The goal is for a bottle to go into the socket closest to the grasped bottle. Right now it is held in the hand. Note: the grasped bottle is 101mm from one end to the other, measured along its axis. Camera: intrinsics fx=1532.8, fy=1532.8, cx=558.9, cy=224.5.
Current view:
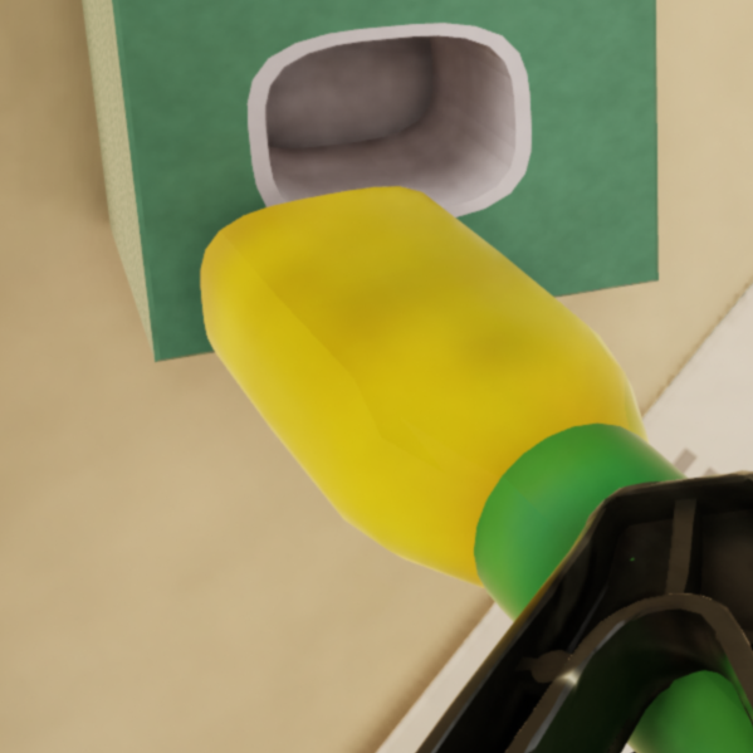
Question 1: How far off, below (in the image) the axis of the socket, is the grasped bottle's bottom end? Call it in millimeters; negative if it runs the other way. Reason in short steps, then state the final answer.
Leading end at (321, 270), socket at (394, 128)
Gap along the axis ≈ 18.1 mm
Pushed straight in, it lands at (289, 224)
Its miss has a component of 85.9 px toward the bottom of the picture
Scale that way ≈ 7.81 px/mm
Offset = 85.9 / 7.81 = 11.0 mm
=> 11.0
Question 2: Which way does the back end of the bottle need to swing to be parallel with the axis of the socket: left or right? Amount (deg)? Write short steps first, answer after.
Leading end at (321, 270)
50 mm back along its center line: (537, 490)
If it were straight, that would be at (451, 454)
The difference has a component of 90.0 px right
At about 11.33 px/mm, that's 90.0 / 11.33 = 7.9 mm
Its back end leans asin(7.9 / 50) = 9° that way, so its leading end points left
=> left, 9°
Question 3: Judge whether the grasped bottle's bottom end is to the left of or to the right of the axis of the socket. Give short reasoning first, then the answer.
Leading end at (321, 270), socket at (394, 128)
Gap along the axis ≈ 18.1 mm
Pushed straight in, it lands at (289, 224)
Its miss has a component of 109.5 px left
Scale that way ≈ 8.0 px/mm
Offset = 109.5 / 8.0 = 13.7 mm
=> left
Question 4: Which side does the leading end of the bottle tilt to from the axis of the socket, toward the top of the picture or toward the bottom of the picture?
up
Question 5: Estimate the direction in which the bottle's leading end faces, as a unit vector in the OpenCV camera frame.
[-0.50, -0.36, 0.79]
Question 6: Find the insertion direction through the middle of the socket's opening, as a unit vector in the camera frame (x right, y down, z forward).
[-0.35, -0.28, 0.89]
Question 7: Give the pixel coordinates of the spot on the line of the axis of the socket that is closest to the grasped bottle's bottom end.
(436, 164)
